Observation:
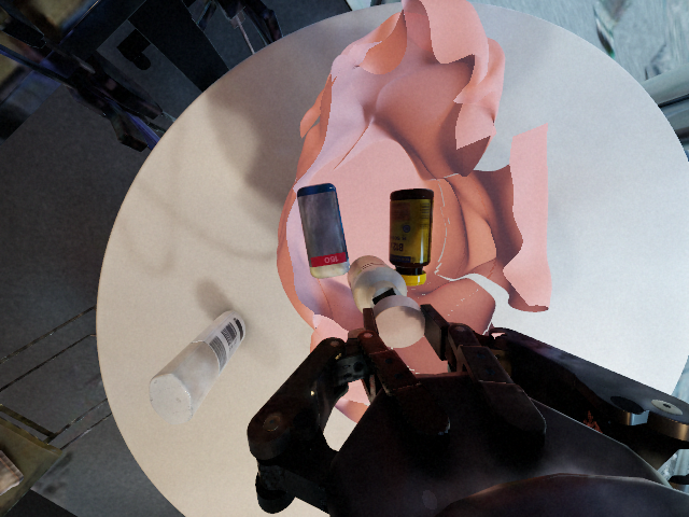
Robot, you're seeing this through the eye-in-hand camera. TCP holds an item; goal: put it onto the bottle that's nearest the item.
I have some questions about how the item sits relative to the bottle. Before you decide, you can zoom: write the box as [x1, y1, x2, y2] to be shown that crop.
[340, 270, 450, 380]
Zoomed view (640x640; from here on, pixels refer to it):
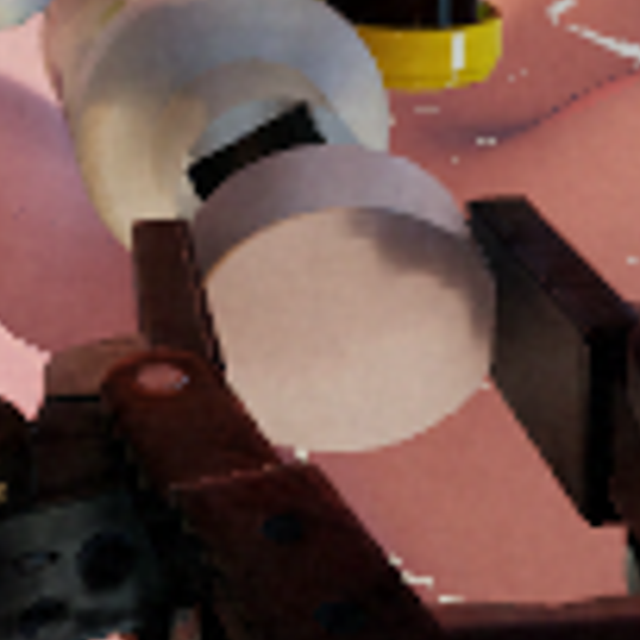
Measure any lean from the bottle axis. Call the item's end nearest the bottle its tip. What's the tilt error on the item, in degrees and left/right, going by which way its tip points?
6° right
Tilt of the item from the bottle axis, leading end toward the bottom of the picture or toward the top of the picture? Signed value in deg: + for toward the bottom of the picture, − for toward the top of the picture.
-12
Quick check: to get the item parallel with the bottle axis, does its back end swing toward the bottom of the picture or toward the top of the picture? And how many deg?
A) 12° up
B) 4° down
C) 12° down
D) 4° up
A
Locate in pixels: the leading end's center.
x=323, y=268
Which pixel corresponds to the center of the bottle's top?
x=274, y=191
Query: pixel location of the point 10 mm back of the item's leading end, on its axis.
x=338, y=319
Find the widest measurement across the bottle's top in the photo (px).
199 px
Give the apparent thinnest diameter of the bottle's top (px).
181 px
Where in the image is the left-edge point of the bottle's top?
x=175, y=194
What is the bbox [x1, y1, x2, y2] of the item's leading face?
[176, 144, 470, 381]
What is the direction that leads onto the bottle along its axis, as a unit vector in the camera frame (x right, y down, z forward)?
[-0.09, -0.19, 0.98]
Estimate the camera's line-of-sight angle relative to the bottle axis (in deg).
28°
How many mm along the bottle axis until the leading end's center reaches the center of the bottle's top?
26 mm
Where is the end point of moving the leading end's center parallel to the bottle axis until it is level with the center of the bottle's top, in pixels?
x=268, y=190
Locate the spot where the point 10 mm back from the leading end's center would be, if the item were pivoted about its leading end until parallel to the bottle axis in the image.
x=348, y=304
